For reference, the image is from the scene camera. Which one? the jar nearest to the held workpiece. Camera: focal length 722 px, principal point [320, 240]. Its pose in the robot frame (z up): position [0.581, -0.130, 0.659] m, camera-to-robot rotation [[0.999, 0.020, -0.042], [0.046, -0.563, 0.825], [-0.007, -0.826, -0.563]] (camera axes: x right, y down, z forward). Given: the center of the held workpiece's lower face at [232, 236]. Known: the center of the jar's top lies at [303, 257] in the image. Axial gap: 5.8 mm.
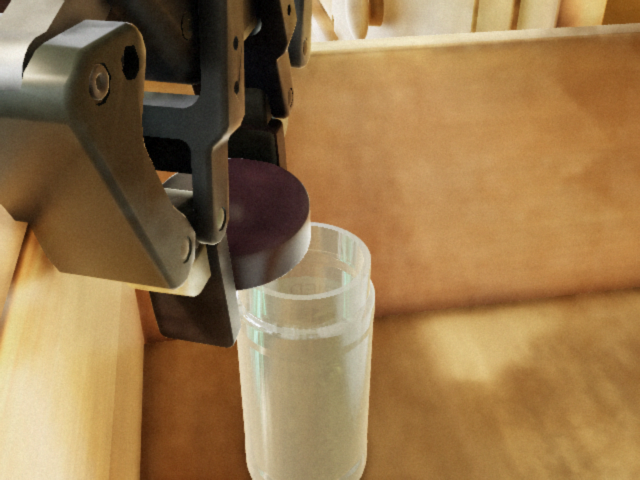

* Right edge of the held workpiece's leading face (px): [310, 231]
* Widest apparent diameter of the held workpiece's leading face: 157 px
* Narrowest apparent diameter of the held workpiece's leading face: 102 px
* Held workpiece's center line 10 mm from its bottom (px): [230, 208]
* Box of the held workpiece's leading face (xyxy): [153, 189, 310, 291]
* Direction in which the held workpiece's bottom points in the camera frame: [0.00, 0.75, 0.66]
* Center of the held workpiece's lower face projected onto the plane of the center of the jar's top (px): [234, 253]

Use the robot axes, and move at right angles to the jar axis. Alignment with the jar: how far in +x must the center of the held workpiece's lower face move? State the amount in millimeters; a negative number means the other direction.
20.1

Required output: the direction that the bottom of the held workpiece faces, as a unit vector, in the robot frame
[-0.01, 0.12, -0.99]

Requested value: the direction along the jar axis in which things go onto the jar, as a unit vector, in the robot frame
[0.00, 0.00, -1.00]

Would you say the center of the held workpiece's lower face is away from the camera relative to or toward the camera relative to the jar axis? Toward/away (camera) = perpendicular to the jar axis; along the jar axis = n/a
Away

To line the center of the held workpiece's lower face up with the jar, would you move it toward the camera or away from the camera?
Toward

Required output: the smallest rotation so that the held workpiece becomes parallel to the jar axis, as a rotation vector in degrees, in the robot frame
[-7, -1, 0]

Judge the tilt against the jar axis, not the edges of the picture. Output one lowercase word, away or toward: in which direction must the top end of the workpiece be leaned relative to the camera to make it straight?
away

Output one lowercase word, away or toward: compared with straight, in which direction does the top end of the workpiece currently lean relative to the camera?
toward
